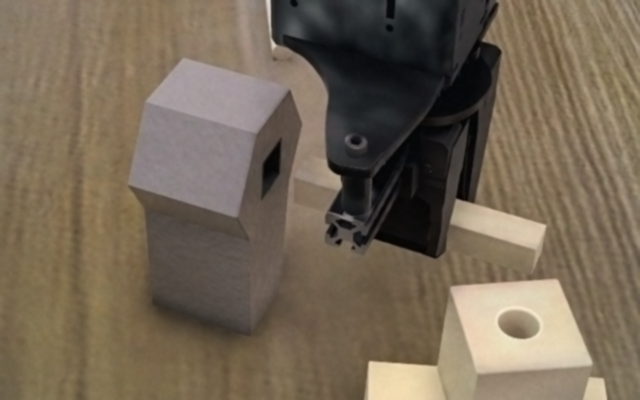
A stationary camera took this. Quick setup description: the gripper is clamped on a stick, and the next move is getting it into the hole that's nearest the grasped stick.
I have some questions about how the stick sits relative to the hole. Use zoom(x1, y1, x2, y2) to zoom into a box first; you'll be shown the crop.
zoom(240, 100, 360, 220)
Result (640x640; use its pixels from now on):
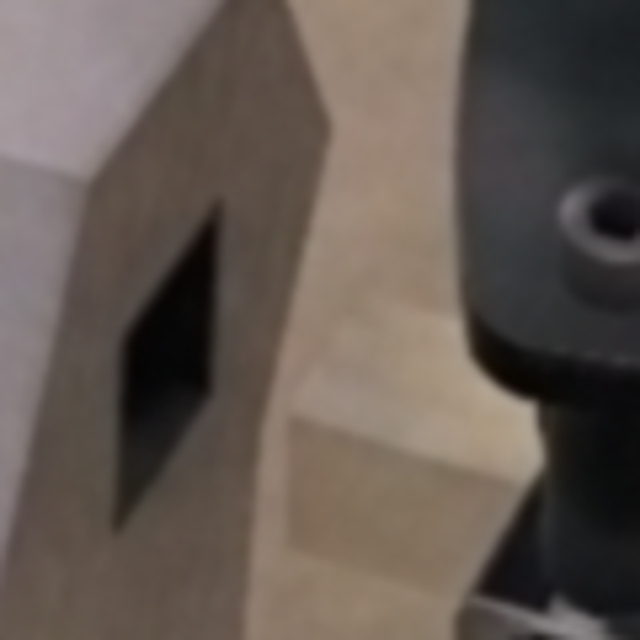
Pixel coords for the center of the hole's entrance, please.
(168, 365)
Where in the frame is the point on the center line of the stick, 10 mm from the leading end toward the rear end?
(498, 473)
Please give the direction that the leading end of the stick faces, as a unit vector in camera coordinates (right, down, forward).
[-0.92, -0.28, 0.27]
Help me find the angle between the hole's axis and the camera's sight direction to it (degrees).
73
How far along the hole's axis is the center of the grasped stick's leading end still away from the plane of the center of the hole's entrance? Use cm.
0.80 cm
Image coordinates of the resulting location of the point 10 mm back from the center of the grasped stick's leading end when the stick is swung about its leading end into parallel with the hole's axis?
(500, 472)
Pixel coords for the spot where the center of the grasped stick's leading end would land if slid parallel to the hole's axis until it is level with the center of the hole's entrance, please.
(181, 378)
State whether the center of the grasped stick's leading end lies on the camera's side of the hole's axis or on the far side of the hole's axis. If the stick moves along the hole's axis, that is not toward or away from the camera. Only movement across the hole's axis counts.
far side
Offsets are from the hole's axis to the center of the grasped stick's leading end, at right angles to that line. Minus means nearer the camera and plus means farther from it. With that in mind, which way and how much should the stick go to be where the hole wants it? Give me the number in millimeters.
-3.0 mm
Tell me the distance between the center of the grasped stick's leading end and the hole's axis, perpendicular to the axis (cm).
0.30
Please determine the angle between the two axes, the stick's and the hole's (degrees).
1
